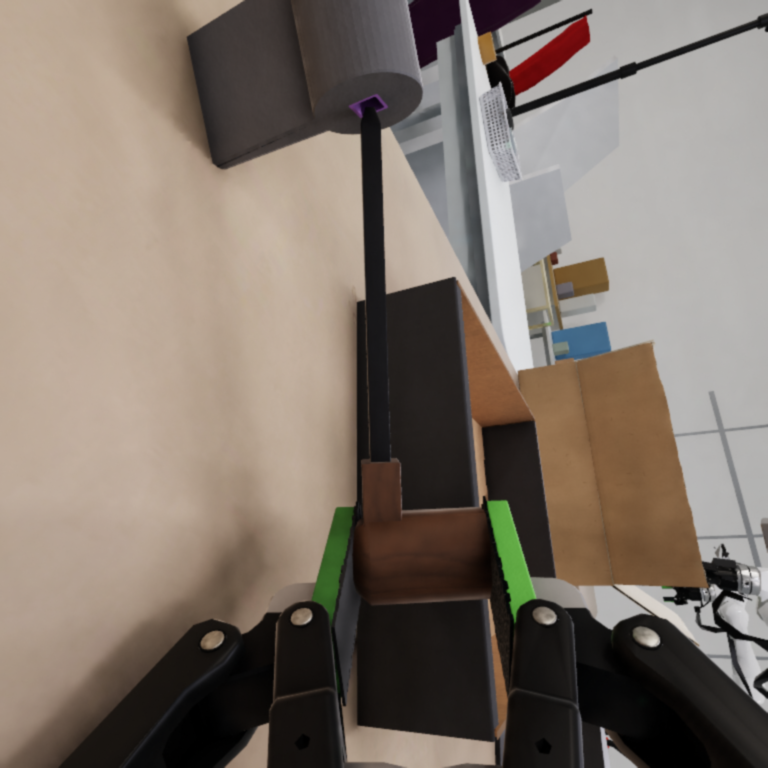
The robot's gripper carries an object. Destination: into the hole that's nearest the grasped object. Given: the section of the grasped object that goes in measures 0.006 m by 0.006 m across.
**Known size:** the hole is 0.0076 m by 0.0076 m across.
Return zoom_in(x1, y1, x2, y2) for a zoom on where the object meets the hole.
zoom_in(290, 70, 440, 220)
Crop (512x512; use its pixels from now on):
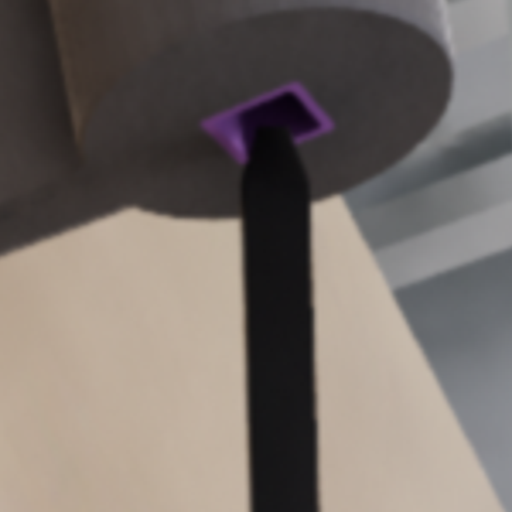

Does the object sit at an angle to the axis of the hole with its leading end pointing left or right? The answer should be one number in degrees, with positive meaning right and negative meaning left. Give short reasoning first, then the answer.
Leading end at [272, 133]
30 mm back along its center line: [282, 467]
If it were straight, that would be at [336, 470]
The difference has a component of 52.3 px left
At about 11.29 px/mm, that's 52.3 / 11.29 = 4.6 mm
Its tail end leans asin(4.6 / 30) = 9° that way, so its leading end points right
Final answer: 9

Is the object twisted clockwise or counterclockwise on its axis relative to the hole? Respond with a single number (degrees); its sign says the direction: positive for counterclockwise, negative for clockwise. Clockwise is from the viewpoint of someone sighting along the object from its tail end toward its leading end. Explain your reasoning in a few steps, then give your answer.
Across its leading end, its midline runs from [252, 133] to [292, 133]
Matched to the hole, that would run from [253, 138] to [291, 128]
So it's rolled about 25° clockwise
Final answer: -25

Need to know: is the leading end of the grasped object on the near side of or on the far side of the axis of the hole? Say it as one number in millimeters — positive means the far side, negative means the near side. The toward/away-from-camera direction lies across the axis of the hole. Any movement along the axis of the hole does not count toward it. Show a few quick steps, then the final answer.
Leading end at [272, 133], hole at [268, 125]
Gap along the axis ≈ 0.6 mm
Pushed straight in, it lands at [271, 126]
Its miss has a component of 1.9 px to the far side
Scale that way ≈ 5.89 px/mm
Offset = 1.9 / 5.89 = 0.3 mm
Final answer: 0.3

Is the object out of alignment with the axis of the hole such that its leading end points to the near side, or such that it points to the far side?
Far side

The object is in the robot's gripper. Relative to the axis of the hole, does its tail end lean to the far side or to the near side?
Near side

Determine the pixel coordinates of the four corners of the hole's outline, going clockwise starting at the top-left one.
[212, 123], [291, 89], [323, 127], [247, 157]

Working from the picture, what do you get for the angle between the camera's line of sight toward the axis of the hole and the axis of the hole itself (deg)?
63

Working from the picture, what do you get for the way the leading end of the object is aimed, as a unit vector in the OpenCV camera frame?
[-0.03, -1.00, 0.03]

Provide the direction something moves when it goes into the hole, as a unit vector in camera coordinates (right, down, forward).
[-0.19, -0.98, -0.04]

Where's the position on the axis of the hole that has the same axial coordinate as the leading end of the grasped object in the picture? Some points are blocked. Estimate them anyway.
[270, 132]
